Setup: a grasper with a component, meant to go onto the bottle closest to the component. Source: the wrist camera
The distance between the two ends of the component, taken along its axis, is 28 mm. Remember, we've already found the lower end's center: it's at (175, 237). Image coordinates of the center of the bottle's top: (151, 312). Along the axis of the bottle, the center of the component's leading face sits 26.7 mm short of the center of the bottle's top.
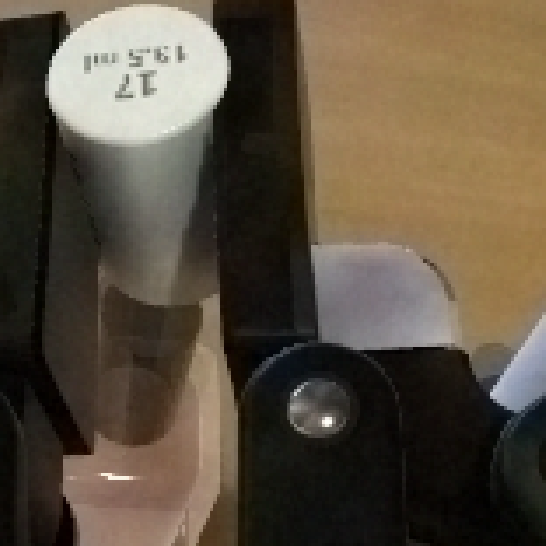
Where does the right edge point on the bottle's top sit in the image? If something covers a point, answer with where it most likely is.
(203, 323)

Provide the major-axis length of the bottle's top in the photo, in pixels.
105 px

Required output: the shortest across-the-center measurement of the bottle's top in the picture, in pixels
88 px

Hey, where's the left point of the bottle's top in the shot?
(99, 301)

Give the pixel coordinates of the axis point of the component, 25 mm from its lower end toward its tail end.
(140, 85)

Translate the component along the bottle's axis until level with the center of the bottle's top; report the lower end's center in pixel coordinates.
(148, 362)

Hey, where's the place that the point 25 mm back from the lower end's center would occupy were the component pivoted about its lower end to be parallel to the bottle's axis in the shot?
(210, 79)

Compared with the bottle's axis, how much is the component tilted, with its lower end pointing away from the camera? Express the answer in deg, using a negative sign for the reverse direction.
4

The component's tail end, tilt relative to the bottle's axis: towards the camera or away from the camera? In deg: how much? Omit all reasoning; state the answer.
towards, 4°

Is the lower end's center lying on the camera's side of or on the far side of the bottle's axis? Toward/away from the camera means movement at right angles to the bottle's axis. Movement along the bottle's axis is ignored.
camera's side

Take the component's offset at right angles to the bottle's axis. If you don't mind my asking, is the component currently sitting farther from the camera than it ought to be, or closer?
closer

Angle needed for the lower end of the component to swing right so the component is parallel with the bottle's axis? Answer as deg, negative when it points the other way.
-14

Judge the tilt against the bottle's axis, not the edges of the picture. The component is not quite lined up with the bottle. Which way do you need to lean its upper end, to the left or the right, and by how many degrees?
To the right, 14°
